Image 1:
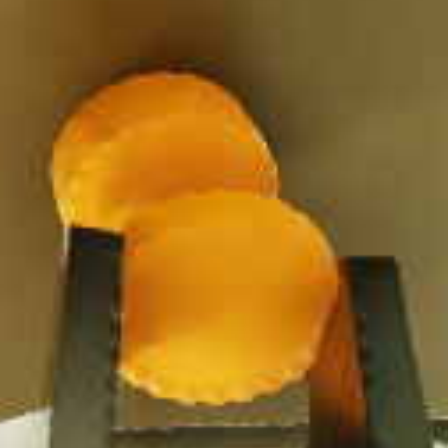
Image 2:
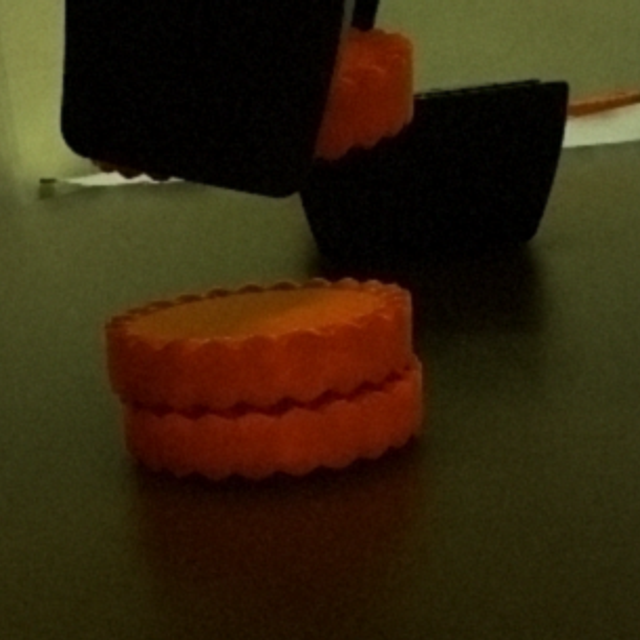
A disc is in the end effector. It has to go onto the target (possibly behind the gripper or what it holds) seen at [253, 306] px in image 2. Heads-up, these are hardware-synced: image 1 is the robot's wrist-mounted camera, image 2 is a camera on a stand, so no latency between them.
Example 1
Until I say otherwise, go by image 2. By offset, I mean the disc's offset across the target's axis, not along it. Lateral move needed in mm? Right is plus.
-0.6 mm
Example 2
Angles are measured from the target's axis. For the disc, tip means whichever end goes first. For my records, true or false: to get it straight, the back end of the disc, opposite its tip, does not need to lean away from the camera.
False
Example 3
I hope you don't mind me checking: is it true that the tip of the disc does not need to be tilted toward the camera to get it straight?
No
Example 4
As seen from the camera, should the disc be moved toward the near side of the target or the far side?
near
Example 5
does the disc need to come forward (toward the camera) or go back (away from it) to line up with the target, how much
forward, 1.8 mm
